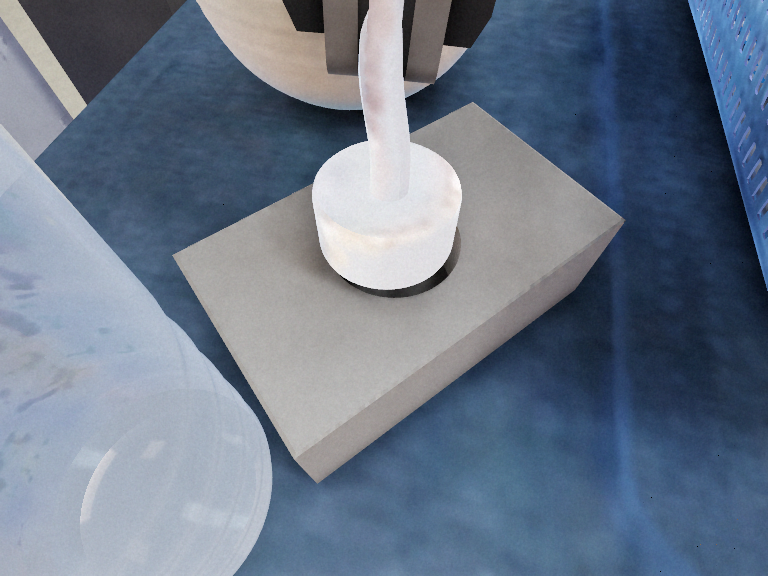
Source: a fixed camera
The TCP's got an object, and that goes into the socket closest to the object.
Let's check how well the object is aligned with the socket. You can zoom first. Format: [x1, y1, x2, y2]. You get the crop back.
[100, 0, 530, 430]
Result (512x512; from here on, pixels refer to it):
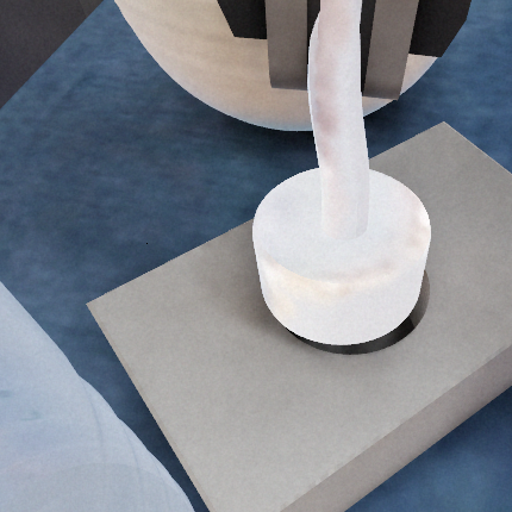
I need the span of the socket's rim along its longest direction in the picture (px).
160 px
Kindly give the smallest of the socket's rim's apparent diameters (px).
128 px
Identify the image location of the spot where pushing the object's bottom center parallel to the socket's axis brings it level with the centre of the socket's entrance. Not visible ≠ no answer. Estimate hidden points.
(340, 291)
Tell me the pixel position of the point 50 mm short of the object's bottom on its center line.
(347, 8)
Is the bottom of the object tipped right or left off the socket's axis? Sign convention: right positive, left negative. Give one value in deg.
0
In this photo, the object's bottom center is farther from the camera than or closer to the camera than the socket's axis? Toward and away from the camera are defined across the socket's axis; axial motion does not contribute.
Closer
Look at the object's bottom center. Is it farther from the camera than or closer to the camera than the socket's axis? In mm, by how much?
Closer, 1.7 mm
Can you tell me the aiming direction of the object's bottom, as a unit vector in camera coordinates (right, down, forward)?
[-0.01, 0.57, 0.82]
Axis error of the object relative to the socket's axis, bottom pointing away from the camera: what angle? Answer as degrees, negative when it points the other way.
-4
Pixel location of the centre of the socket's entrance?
(349, 285)
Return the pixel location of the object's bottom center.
(340, 284)
